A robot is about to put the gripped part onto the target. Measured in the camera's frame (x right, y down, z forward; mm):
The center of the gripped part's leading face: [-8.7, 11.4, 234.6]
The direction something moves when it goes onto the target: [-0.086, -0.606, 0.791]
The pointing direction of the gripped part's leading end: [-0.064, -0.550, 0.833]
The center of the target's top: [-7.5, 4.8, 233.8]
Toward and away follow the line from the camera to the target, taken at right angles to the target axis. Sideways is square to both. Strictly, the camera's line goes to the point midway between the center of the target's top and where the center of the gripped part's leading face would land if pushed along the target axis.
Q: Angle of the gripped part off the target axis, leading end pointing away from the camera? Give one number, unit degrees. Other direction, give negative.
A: +4.1
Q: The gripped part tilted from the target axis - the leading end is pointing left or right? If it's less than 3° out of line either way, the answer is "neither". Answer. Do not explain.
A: neither
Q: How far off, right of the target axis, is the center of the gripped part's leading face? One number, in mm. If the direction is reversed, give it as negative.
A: -2
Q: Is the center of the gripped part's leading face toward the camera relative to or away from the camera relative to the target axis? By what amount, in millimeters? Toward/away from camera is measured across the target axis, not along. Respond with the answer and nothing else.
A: Away, 6 mm
